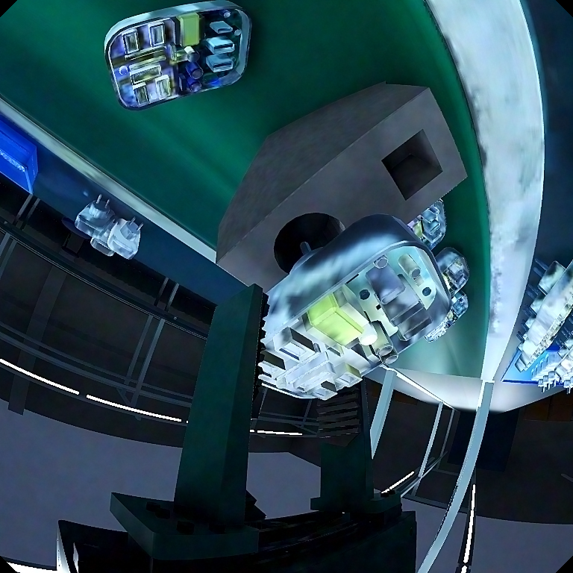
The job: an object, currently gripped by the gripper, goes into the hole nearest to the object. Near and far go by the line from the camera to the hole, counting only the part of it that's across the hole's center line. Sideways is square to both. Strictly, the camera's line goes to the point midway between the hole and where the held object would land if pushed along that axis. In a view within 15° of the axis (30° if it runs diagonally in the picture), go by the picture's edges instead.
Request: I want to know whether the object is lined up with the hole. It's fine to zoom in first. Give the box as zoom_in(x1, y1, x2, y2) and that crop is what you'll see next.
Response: zoom_in(230, 170, 480, 420)
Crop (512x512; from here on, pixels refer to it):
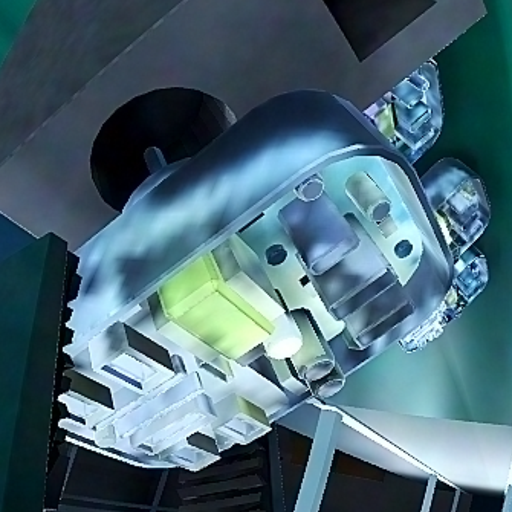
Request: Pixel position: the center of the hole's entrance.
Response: (167, 158)
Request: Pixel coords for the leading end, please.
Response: (173, 173)
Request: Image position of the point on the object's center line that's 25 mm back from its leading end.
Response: (201, 234)
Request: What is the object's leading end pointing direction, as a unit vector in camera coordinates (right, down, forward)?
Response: [-0.17, -0.64, 0.75]
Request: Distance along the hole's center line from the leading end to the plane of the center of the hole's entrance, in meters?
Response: 0.0011 m
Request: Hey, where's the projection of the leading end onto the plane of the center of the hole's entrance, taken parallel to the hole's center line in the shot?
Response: (172, 170)
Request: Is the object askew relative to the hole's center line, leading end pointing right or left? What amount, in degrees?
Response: 0°
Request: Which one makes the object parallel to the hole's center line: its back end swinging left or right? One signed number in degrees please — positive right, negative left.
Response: 0
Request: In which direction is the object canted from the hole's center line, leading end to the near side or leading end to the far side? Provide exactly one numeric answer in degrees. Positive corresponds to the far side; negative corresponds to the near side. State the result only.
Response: 0
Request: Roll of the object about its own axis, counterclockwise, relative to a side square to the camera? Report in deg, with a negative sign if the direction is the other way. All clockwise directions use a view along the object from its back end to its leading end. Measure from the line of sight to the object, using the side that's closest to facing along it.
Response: 18
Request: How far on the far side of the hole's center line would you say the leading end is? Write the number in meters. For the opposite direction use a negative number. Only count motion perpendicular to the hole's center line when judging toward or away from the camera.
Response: 0.0043
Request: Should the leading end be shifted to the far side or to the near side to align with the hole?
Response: near side
